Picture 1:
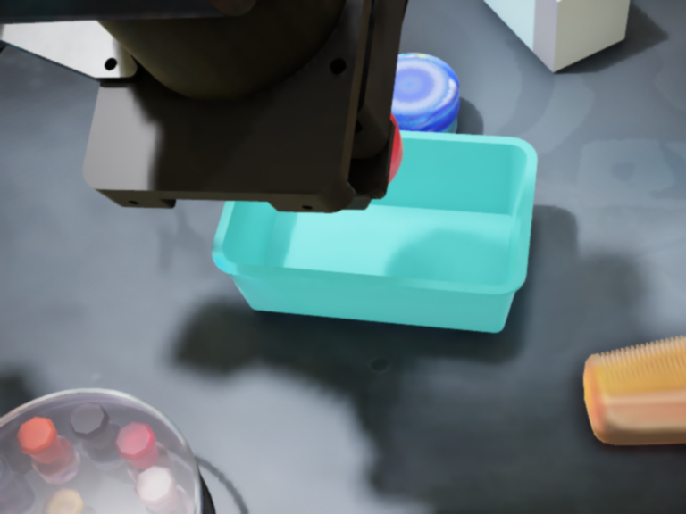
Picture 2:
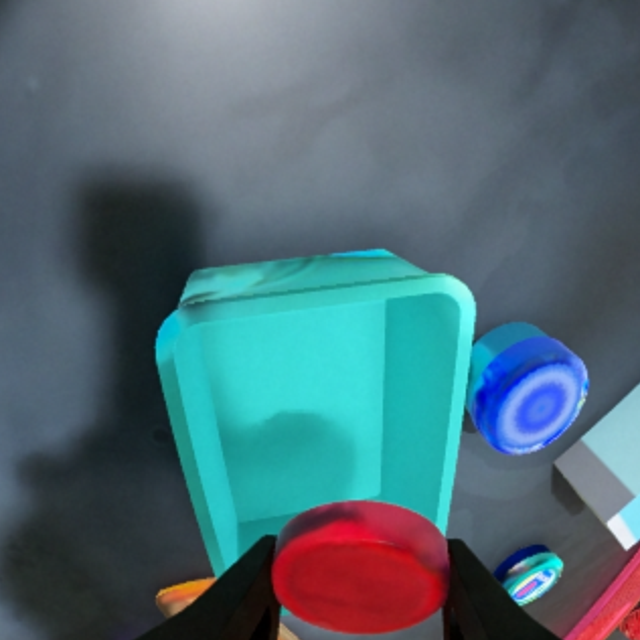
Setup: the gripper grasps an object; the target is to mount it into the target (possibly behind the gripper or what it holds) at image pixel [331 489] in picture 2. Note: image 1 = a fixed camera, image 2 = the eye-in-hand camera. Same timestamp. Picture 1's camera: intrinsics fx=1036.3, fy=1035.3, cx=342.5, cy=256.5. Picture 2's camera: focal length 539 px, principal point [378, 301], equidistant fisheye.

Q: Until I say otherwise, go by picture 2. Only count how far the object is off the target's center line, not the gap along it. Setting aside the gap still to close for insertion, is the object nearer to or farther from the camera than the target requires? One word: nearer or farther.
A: nearer

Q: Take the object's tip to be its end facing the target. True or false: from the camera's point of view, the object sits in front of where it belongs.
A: True

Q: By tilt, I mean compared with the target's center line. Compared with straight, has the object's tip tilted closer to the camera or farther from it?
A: Farther from the camera.

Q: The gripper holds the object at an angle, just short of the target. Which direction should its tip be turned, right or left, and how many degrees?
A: Left, 18 degrees

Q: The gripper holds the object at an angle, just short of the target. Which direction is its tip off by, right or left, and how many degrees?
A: Right, 18 degrees
